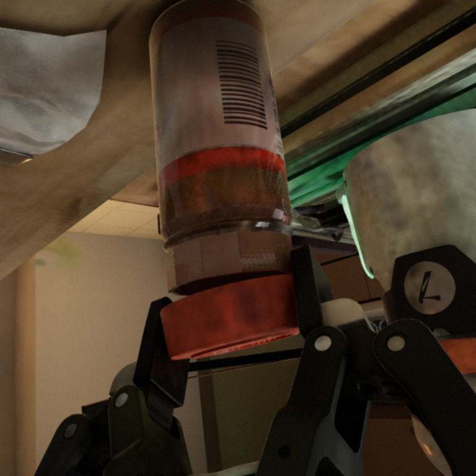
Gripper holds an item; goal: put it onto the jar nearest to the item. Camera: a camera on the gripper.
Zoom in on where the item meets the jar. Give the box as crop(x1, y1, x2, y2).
crop(110, 190, 350, 430)
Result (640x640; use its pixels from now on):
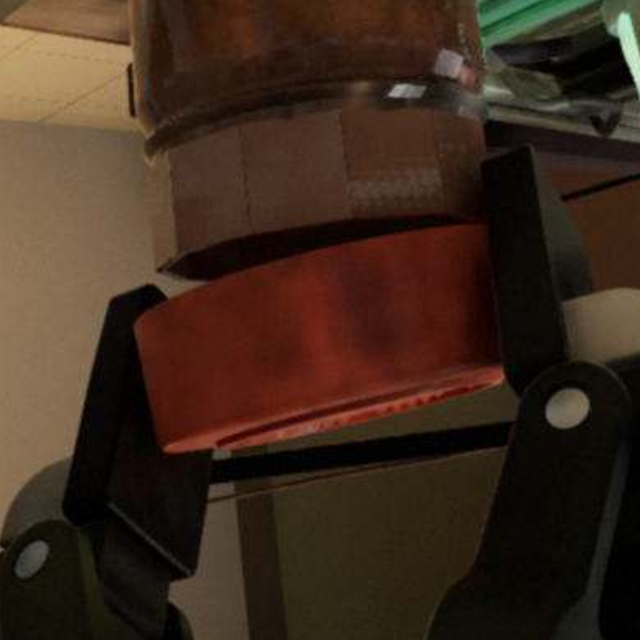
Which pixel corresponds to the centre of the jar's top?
(330, 252)
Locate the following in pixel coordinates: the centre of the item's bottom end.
(333, 283)
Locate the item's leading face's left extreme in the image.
(135, 330)
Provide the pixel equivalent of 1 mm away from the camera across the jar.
1.1
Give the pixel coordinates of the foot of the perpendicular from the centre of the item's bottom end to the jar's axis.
(334, 286)
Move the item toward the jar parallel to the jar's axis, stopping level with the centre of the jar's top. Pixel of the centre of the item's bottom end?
(329, 248)
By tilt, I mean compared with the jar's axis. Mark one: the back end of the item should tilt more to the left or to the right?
left
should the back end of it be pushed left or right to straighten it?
left
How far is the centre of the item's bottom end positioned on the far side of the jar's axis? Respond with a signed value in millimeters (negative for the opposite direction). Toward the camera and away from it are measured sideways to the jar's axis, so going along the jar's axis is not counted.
-4
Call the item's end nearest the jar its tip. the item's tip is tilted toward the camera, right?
no
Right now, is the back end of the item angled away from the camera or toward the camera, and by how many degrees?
Toward the camera, 2 degrees
